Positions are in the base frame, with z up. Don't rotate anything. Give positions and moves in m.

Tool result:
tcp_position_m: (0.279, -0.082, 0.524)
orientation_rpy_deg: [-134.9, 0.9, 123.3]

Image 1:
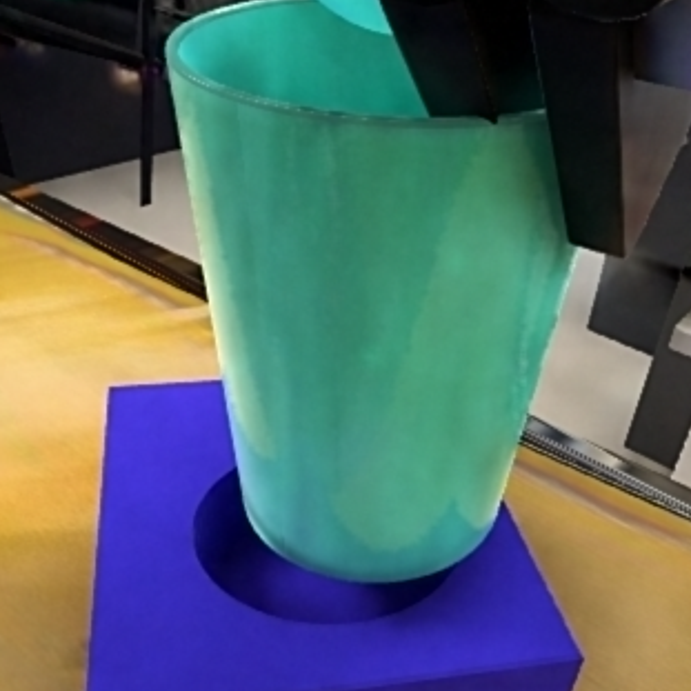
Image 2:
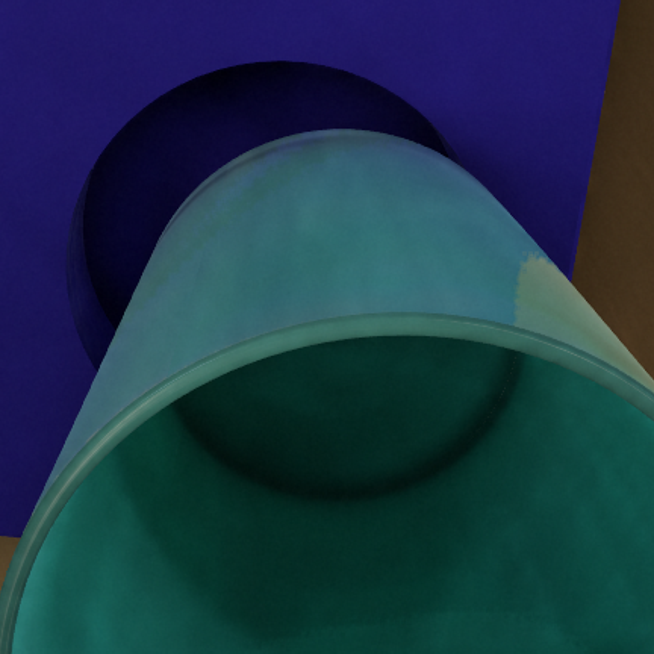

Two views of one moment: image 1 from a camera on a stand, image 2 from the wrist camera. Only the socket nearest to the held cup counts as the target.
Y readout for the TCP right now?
-0.082 m

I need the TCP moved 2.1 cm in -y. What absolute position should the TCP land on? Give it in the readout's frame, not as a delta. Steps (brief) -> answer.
Now at (0.279, -0.082, 0.524)
Move by (0.000, -0.021, 0.000)
x: 0.279 + 0.000 = 0.279
y: -0.082 - 0.021 = -0.103
z: 0.524 + 0.000 = 0.524
Answer: (0.279, -0.103, 0.524)
